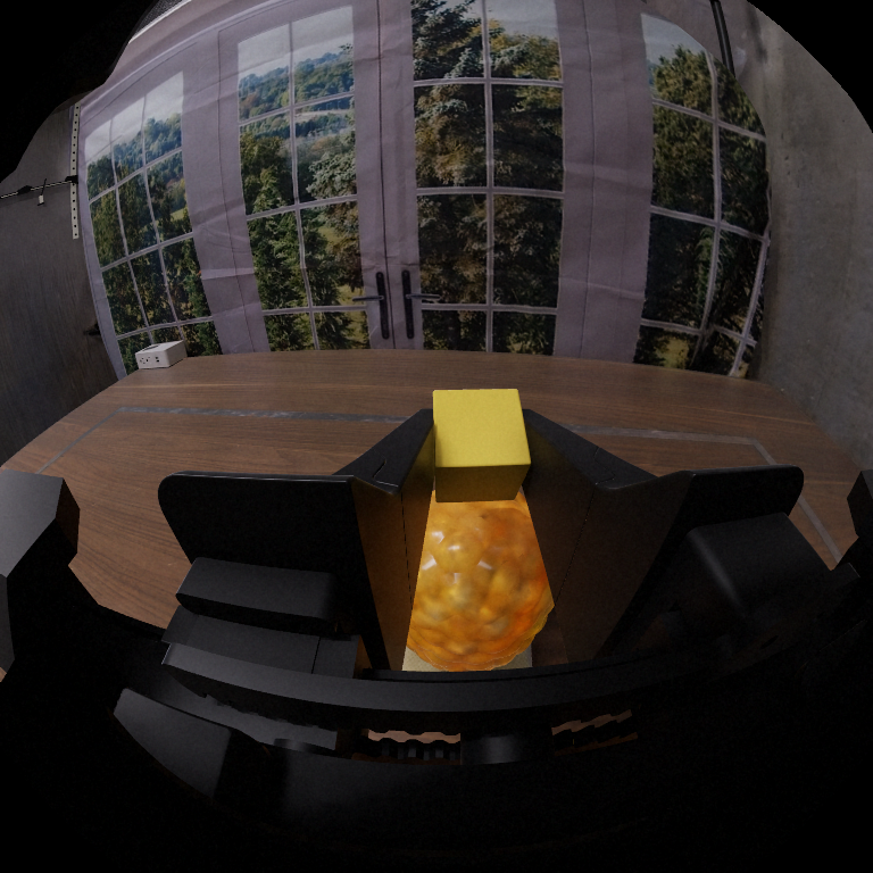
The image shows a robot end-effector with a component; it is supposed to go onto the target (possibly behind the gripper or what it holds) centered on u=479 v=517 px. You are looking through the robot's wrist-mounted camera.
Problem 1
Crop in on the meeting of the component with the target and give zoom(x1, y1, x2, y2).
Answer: zoom(360, 340, 620, 600)
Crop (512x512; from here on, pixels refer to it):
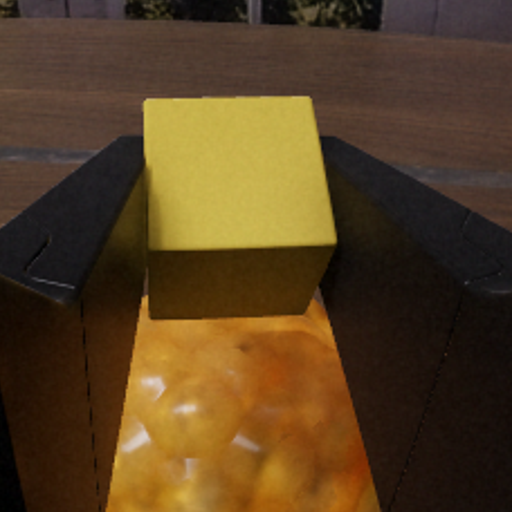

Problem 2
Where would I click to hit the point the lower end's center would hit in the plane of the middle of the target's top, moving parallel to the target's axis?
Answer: [217, 382]

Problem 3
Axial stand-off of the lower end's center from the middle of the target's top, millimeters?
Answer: 31.3 mm

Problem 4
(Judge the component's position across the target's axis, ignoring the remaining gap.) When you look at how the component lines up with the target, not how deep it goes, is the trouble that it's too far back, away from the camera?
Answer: No

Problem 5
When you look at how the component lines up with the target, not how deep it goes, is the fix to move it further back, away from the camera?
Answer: Yes

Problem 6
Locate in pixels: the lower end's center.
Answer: [222, 249]

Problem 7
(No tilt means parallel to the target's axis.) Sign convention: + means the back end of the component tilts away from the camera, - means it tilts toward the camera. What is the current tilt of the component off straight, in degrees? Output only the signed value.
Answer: -27

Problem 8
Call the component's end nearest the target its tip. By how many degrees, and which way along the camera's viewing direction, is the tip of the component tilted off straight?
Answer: 27° away from the camera

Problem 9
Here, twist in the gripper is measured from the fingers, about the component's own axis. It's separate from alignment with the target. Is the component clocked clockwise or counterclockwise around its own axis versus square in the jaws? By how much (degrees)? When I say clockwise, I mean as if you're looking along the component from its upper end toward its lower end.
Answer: 2° counterclockwise

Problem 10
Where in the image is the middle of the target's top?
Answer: [236, 350]

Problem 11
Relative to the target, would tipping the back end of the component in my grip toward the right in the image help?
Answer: No
